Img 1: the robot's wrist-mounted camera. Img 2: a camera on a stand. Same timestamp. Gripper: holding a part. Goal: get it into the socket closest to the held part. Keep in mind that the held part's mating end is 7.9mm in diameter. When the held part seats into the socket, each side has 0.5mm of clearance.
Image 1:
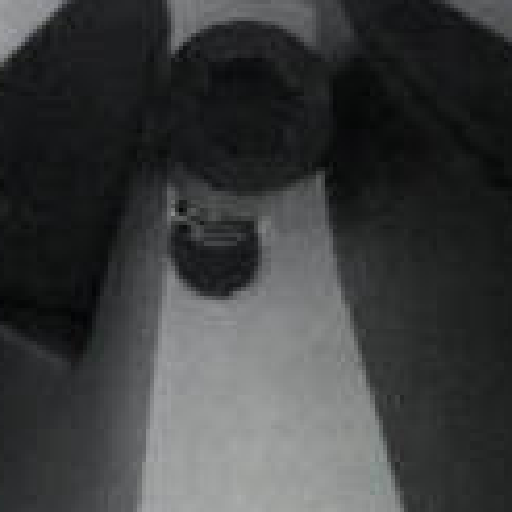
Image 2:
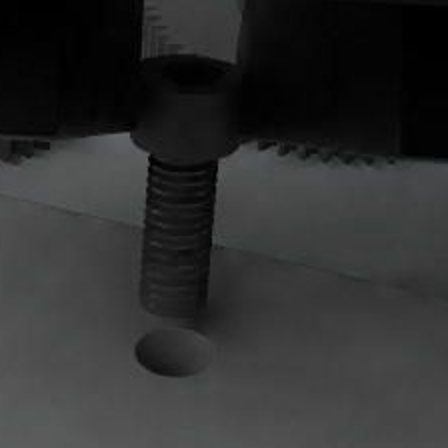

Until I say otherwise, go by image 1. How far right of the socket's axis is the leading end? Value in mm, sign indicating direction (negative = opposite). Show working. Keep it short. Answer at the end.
Leading end at (217, 199), socket at (221, 243)
Gap along the axis ≈ 4.5 mm
Pushed straight in, it lands at (214, 202)
Its miss has a component of 5.7 px left
Scale that way ≈ 11.52 px/mm
Offset = 5.7 / 11.52 = 0.5 mm
So: -0.5
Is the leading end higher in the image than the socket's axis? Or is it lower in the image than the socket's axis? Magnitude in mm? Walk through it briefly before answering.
Leading end at (217, 199), socket at (221, 243)
Gap along the axis ≈ 4.5 mm
Pushed straight in, it lands at (214, 202)
Its miss has a component of 40.4 px up in the image
Scale that way ≈ 11.82 px/mm
Offset = 40.4 / 11.82 = 3.4 mm
So: Higher, 3.4 mm
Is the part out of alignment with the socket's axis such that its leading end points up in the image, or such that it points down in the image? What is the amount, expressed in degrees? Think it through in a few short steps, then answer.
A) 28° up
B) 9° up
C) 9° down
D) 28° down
Leading end at (217, 199)
20 mm back along its center line: (237, 137)
If it were straight, that would be at (232, 179)
The difference has a component of 42.4 px up in the image
At about 14.09 px/mm, that's 42.4 / 14.09 = 3.0 mm
Its tail end leans asin(3.0 / 20) = 9° that way, so its leading end points down in the image
So: C
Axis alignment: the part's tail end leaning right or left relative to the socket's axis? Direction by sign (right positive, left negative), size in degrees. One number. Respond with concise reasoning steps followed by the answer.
Leading end at (217, 199)
20 mm back along its center line: (237, 137)
If it were straight, that would be at (232, 179)
The difference has a component of 6.6 px right
At about 13.9 px/mm, that's 6.6 / 13.9 = 0.5 mm
Its tail end leans asin(0.5 / 20) = 1° that way, so its leading end points left
So: 1
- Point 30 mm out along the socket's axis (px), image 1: (245, 223)
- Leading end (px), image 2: (172, 302)
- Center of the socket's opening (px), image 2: (174, 351)
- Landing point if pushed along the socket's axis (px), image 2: (170, 333)
